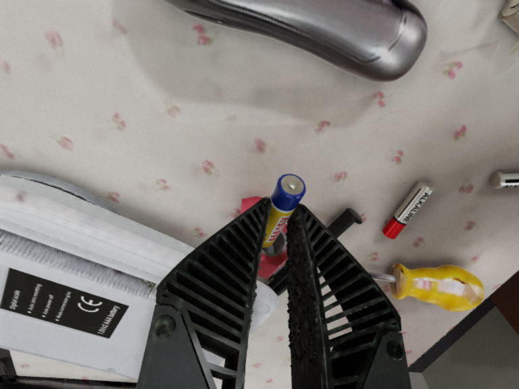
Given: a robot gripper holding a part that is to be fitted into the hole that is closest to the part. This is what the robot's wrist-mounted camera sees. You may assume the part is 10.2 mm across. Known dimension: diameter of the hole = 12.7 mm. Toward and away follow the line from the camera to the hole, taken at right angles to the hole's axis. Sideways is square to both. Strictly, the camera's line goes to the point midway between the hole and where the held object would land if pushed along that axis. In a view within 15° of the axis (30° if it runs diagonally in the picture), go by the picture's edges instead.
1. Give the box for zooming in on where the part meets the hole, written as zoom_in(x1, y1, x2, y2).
zoom_in(210, 180, 310, 280)
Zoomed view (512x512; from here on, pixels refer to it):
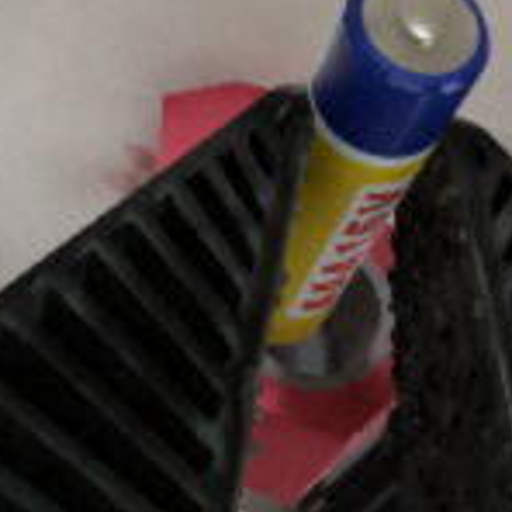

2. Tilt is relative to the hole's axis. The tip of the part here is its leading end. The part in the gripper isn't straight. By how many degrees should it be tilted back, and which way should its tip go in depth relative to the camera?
3°, tip away from the camera

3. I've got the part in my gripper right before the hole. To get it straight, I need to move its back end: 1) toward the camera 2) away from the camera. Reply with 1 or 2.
1
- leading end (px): [271, 294]
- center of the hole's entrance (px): [313, 307]
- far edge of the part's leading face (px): [297, 251]
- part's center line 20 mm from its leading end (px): [329, 189]
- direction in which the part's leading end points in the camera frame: [-0.22, 0.53, 0.82]
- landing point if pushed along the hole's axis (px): [266, 303]
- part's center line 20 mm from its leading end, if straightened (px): [324, 200]
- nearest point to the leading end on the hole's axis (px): [319, 297]
